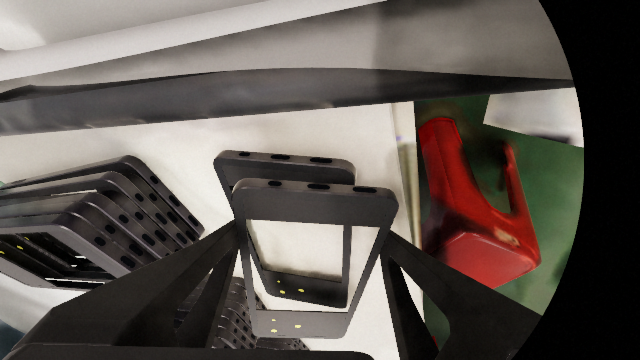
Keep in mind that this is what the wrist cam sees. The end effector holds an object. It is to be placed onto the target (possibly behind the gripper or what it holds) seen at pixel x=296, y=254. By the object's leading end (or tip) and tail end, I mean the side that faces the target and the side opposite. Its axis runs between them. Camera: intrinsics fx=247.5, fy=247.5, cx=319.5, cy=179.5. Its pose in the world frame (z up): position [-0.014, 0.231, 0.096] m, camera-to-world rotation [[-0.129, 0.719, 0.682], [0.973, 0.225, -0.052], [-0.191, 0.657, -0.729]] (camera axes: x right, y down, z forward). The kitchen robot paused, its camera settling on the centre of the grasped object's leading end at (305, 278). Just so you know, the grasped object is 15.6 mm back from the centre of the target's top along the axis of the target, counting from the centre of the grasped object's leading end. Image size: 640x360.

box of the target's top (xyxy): [206, 155, 357, 310]
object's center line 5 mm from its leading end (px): (305, 285)
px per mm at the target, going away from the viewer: 0.7
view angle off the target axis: 61°
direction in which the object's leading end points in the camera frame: [-0.01, -0.62, 0.78]
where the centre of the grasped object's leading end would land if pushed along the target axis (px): (311, 257)
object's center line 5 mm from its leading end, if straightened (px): (304, 286)

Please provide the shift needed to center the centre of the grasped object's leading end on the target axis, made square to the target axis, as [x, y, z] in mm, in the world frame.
[0.5, -10.7, 0.0]

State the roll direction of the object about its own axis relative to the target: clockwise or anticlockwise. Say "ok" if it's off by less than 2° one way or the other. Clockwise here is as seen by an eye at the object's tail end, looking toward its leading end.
clockwise

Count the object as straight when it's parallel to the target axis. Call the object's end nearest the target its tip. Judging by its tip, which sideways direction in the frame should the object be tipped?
Right

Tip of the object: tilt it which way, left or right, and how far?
11° to the right

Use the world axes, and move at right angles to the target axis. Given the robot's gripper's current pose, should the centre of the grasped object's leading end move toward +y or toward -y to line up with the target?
-y

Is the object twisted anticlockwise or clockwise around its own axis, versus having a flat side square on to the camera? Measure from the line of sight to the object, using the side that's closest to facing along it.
clockwise

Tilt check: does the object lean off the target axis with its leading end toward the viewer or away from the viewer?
away

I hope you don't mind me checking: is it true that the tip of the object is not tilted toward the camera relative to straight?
Yes

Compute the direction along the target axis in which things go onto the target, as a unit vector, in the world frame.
[0.00, 0.00, -1.00]
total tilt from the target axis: 12°
